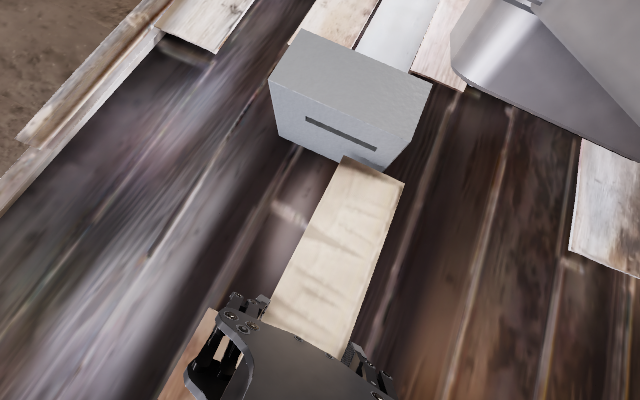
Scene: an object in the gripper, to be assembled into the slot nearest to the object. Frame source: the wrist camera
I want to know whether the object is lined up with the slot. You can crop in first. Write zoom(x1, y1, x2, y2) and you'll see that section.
zoom(170, 20, 550, 400)
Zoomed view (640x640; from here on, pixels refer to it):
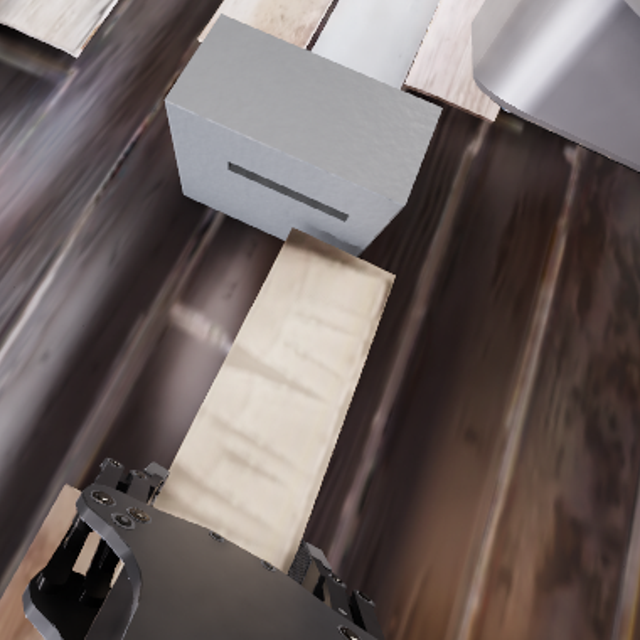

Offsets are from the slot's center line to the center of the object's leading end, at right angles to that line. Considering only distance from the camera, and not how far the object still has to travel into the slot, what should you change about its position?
Move it closer to the camera

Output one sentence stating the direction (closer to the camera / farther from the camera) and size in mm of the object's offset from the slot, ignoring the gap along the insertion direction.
The object is 22.3 mm farther from the camera.

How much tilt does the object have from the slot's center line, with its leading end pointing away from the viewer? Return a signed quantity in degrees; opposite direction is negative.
5.9

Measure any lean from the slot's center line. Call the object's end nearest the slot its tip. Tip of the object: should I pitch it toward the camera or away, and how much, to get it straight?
Toward, 5.9°

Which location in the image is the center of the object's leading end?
[343, 252]

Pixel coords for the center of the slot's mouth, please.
[287, 192]

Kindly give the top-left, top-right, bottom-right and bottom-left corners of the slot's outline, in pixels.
[228, 161], [350, 215], [345, 222], [228, 169]

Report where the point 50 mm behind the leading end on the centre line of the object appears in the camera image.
[310, 327]

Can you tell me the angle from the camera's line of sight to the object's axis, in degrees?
56.3°

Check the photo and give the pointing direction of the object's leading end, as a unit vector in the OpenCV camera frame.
[0.42, -0.83, 0.36]

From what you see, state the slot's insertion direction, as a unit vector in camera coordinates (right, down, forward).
[0.42, -0.87, 0.26]

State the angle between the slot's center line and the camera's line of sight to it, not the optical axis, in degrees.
57.7°

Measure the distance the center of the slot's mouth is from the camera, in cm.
20.5 cm

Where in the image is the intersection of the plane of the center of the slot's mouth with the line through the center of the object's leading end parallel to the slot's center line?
[347, 241]

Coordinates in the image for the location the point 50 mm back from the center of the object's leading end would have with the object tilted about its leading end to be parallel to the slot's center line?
[310, 330]
